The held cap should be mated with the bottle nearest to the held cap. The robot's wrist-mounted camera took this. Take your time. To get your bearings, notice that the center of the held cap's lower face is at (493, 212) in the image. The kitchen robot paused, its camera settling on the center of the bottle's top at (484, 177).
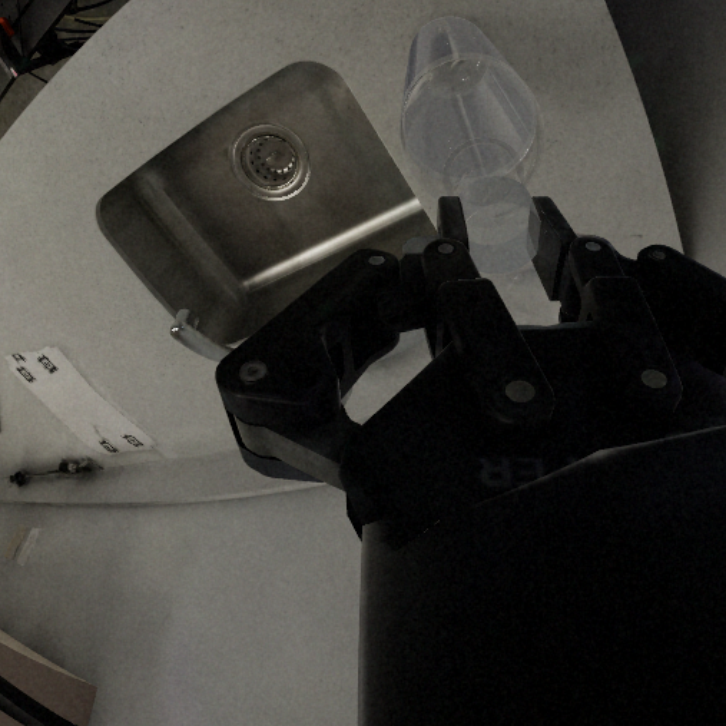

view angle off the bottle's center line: 26°
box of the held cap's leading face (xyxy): [452, 176, 533, 245]
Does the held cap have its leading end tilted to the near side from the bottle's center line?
yes
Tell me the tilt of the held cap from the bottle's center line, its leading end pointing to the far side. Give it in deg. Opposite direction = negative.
-4
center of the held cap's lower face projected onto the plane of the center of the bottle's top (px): (486, 185)
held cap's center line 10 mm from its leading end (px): (497, 227)
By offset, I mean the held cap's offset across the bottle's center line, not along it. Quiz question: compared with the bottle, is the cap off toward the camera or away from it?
Away from it
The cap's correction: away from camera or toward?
Toward the camera.
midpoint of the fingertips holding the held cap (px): (492, 218)
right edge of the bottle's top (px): (524, 166)
